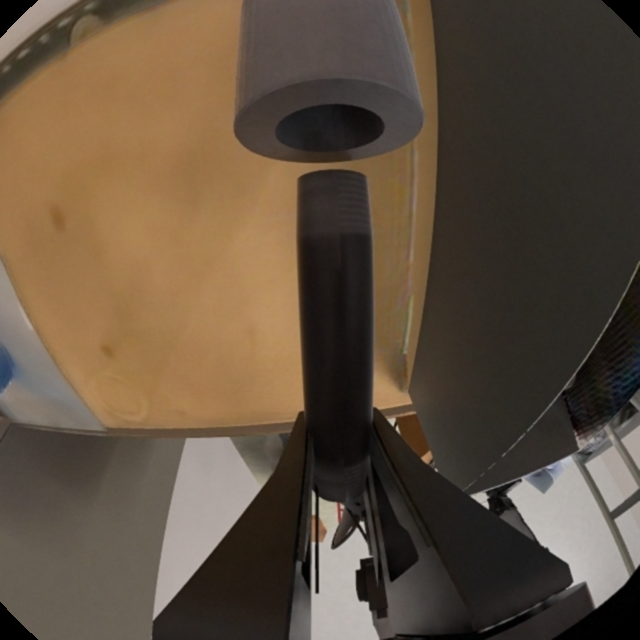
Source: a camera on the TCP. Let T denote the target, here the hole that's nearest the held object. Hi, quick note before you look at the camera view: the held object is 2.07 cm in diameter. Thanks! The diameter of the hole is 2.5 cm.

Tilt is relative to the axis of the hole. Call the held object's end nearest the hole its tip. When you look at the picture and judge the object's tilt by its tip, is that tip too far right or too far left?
The tip is too far right.
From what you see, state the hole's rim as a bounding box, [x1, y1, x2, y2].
[274, 104, 384, 151]
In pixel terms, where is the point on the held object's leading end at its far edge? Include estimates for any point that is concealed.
(332, 189)
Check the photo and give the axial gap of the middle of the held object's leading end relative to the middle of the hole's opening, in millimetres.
7 mm
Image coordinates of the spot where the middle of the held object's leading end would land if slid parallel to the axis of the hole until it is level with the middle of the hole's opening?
(330, 156)
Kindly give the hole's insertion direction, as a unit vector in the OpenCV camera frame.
[-0.06, -0.98, -0.17]
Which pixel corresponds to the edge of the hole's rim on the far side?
(331, 151)
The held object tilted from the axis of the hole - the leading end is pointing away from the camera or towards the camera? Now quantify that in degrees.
towards, 1°
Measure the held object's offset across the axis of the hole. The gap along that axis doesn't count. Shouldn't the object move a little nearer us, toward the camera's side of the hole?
Yes
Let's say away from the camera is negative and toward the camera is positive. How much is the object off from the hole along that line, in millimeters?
-16 mm
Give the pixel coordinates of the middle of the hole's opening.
(329, 131)
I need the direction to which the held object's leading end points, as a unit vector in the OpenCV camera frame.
[-0.04, -0.98, -0.18]
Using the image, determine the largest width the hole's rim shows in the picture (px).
110 px
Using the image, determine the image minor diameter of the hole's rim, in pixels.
47 px
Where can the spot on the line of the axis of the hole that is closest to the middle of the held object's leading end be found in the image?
(332, 159)
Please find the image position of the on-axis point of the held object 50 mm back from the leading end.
(337, 358)
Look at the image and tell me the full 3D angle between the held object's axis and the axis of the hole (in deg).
2°
